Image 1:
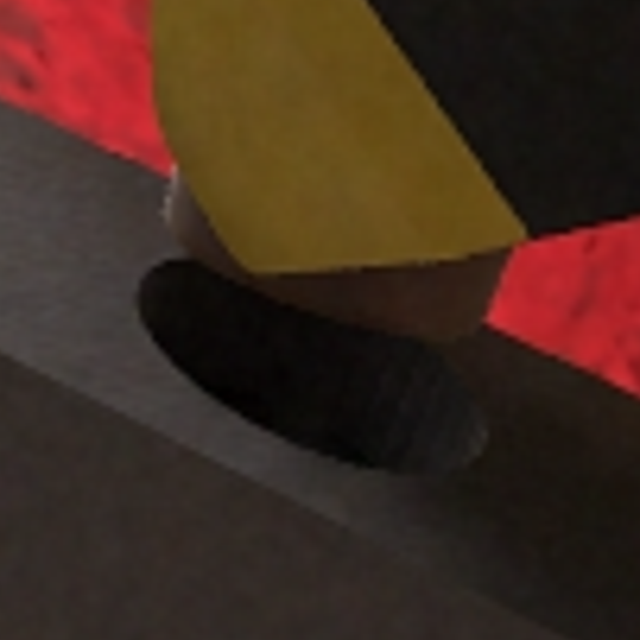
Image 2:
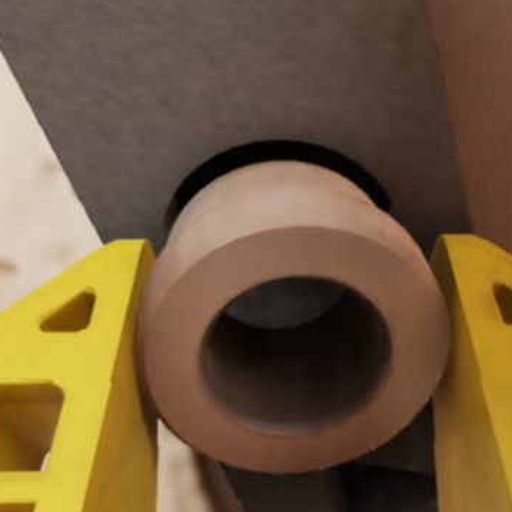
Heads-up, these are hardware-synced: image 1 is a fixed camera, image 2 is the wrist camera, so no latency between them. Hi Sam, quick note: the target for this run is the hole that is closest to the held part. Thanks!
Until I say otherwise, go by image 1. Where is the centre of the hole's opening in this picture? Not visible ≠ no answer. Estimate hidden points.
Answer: (311, 352)
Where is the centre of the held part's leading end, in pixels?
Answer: (319, 275)
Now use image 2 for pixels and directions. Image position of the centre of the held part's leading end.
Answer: (278, 262)
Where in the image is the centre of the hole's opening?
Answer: (281, 245)
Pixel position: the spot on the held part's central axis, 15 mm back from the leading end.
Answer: (289, 325)
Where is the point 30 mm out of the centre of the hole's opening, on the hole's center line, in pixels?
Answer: (275, 403)
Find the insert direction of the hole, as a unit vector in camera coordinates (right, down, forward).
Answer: [0.02, -0.62, 0.79]
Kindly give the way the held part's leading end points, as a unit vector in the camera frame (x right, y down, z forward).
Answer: [-0.10, -0.50, 0.86]
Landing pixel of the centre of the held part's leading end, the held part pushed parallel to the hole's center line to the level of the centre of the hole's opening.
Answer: (279, 234)
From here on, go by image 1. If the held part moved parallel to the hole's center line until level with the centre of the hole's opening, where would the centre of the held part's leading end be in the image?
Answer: (293, 342)
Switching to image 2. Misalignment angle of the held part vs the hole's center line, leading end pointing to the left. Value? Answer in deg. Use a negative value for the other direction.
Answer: 6.2
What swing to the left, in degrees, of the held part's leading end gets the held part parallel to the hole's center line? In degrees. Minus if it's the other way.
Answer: -6.2
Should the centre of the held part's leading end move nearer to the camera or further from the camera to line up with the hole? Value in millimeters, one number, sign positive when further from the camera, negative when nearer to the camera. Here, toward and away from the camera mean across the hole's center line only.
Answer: 1.8
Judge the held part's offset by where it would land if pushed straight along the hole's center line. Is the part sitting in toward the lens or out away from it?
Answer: in
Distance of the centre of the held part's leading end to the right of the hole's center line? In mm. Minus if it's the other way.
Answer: -0.3
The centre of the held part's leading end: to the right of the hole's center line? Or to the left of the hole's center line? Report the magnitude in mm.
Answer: 0.3 mm left
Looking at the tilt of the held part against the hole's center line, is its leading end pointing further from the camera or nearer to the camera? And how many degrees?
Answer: 8.0° further
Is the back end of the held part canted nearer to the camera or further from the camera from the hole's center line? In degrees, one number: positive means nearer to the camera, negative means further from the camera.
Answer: 8.0
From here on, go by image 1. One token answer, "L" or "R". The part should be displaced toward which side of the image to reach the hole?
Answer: R
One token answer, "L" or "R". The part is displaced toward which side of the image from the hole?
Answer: L
